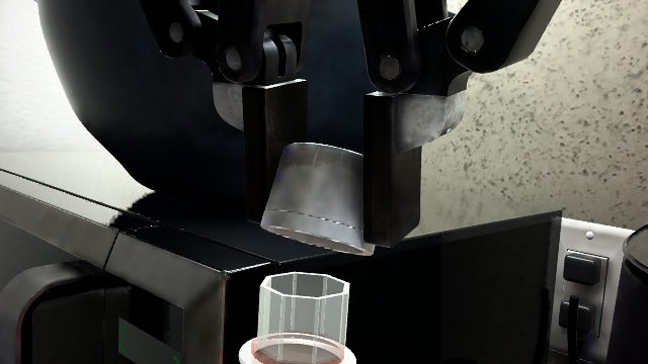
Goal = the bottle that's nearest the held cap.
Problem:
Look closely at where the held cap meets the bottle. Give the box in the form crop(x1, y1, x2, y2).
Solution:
crop(180, 134, 410, 364)
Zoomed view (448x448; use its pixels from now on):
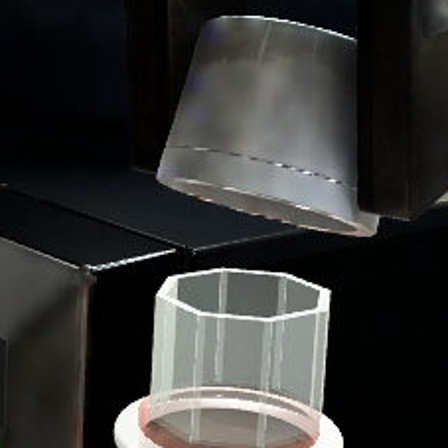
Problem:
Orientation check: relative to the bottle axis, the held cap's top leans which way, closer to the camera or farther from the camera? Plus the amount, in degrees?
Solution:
18.1° farther
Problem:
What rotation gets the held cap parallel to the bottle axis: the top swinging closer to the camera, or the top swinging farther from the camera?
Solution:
Closer
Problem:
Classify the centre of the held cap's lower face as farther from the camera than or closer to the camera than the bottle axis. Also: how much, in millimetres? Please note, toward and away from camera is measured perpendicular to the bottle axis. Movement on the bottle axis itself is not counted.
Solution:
2.3 mm closer
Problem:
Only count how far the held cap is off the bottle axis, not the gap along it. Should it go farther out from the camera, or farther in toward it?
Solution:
Farther out from the camera, 2.3 mm.
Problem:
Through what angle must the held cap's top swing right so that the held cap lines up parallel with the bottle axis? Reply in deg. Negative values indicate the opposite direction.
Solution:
-10.7
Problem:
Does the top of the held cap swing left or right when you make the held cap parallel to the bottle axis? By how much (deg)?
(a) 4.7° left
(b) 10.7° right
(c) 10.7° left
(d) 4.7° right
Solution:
c
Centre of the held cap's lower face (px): (264,208)
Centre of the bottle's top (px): (245,293)
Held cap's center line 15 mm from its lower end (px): (291,103)
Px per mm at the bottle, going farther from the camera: 2.1
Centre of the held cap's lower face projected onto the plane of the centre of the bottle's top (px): (259,298)
